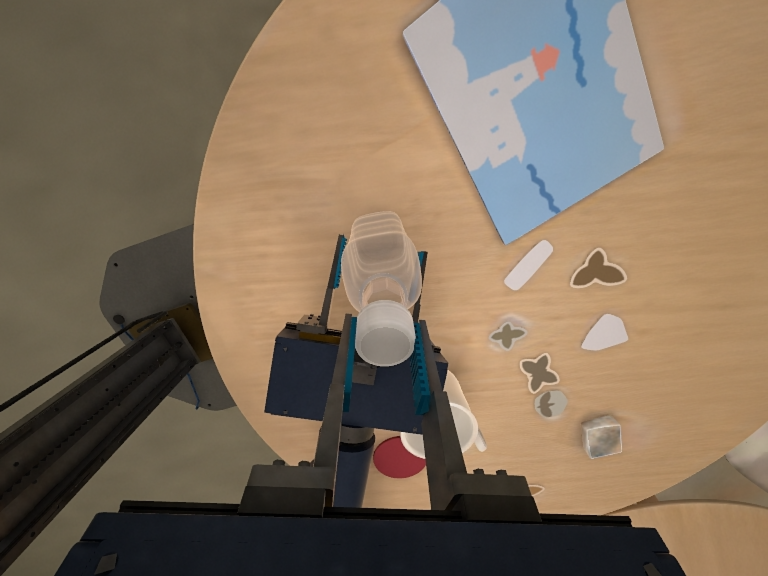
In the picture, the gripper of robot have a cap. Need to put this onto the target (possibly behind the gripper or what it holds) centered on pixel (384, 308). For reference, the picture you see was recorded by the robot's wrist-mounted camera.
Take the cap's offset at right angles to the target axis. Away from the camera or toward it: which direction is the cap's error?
Away from the camera.

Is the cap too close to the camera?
No.

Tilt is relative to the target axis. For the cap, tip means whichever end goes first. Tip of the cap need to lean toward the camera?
No

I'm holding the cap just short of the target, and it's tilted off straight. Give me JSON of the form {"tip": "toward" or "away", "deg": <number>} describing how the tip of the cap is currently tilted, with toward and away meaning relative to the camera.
{"tip": "toward", "deg": 11}

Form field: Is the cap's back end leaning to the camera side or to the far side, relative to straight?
The back end leans 11° to the far side.
